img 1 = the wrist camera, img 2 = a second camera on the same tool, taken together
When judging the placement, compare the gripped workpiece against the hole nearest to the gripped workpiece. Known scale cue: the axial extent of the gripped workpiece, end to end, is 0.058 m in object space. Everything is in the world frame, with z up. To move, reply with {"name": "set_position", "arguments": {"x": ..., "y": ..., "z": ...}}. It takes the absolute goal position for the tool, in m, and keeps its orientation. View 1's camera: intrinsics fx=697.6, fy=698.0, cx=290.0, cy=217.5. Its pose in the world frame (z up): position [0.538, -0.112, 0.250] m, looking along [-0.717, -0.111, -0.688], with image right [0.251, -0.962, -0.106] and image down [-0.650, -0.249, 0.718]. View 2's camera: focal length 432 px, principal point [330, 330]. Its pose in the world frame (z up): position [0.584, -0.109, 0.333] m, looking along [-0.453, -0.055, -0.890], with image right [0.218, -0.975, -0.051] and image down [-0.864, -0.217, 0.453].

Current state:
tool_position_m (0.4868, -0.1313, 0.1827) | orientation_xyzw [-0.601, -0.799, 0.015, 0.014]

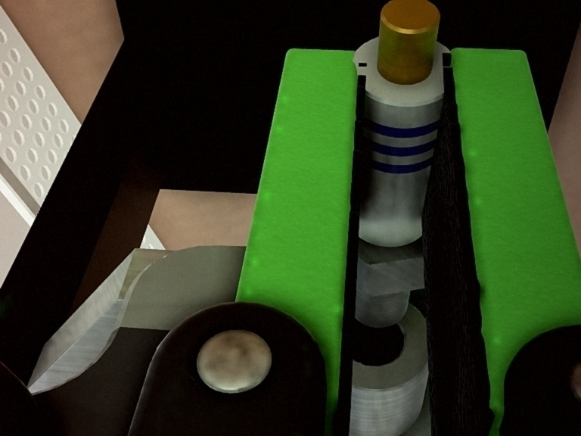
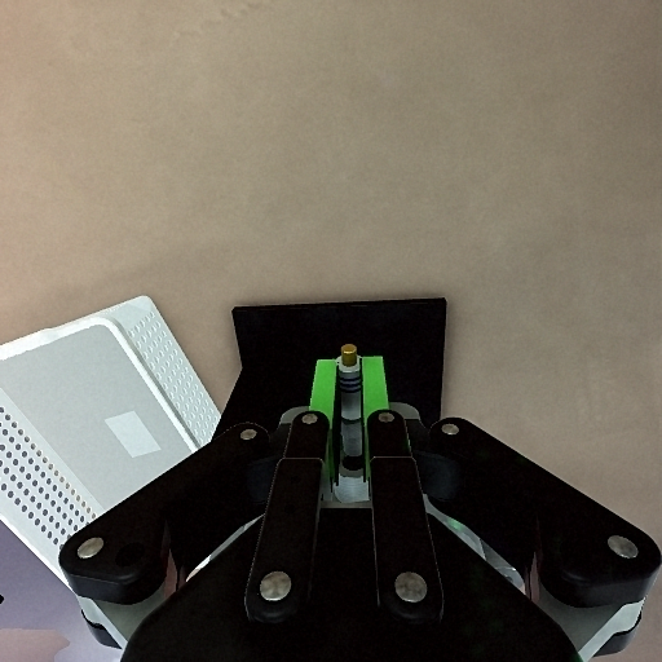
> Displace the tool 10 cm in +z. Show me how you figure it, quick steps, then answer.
Now at (0.4868, -0.1313, 0.1827)
Move by (0.0000, 0.0000, 0.1000)
x: 0.4868 + 0.0000 = 0.4868
y: -0.1313 + 0.0000 = -0.1313
z: 0.1827 + 0.1000 = 0.2827
=> {"name": "set_position", "arguments": {"x": 0.4868, "y": -0.1313, "z": 0.2827}}
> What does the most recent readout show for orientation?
[-0.601, -0.799, 0.015, 0.014]
